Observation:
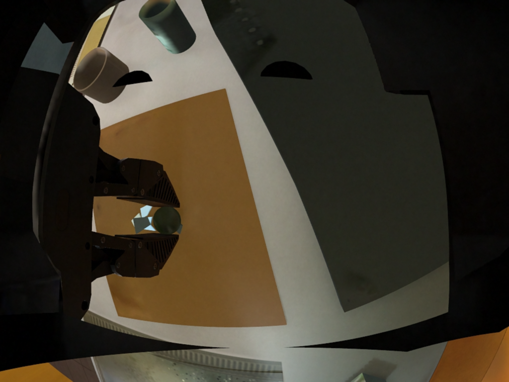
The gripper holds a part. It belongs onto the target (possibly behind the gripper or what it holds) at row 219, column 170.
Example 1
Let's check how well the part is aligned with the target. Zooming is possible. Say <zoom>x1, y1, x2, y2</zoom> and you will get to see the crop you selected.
<zoom>120, 180, 220, 280</zoom>
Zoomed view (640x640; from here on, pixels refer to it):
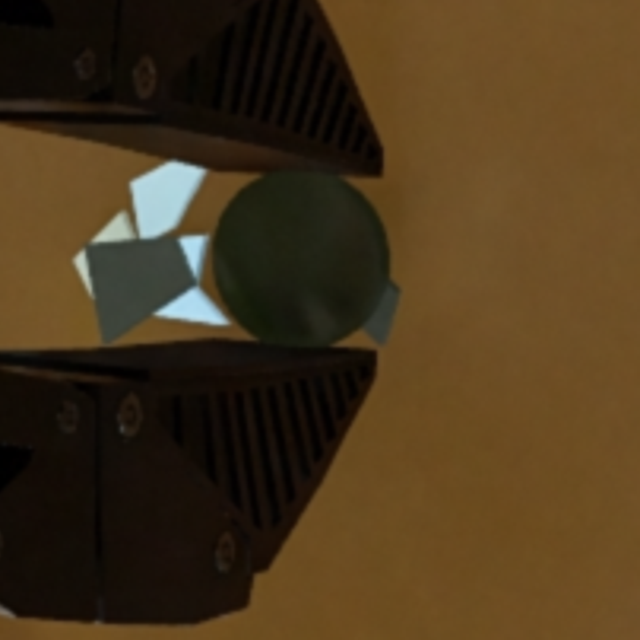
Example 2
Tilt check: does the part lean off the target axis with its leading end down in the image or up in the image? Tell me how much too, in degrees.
Up, 2.0°
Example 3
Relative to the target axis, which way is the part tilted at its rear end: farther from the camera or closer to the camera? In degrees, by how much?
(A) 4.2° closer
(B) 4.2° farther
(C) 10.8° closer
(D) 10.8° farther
C
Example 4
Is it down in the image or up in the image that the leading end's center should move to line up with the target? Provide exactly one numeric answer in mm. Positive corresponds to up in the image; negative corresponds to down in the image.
-0.1
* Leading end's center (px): (307, 257)
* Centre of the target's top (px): (321, 255)
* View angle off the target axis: 29.5°
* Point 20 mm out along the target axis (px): (252, 268)
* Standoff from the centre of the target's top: 4.9 mm
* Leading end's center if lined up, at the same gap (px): (305, 258)
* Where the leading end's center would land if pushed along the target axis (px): (323, 254)
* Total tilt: 11.0°
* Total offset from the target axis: 0.4 mm
